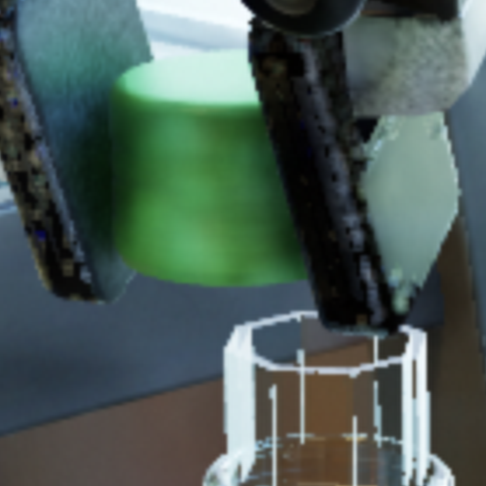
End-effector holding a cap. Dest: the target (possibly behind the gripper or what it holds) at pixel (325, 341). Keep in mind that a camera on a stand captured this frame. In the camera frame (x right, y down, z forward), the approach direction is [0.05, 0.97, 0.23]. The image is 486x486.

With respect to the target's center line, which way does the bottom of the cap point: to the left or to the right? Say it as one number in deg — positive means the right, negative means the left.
1
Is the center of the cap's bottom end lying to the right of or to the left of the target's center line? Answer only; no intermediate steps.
left
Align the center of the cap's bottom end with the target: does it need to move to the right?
yes
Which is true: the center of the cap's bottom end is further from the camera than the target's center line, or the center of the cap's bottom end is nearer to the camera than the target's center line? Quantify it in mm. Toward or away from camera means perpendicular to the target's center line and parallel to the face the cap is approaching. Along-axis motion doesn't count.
nearer, 1.8 mm
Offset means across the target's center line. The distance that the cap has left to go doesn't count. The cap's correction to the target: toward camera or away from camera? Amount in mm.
Away from camera, 1.8 mm.
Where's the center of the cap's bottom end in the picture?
[242, 249]
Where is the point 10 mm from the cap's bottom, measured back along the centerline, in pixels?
[239, 151]
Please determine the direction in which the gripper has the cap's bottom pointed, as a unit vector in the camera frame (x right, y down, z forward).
[0.06, 0.97, 0.23]
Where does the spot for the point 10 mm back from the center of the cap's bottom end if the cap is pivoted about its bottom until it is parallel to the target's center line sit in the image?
[240, 151]
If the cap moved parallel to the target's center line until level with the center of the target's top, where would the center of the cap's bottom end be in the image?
[245, 348]
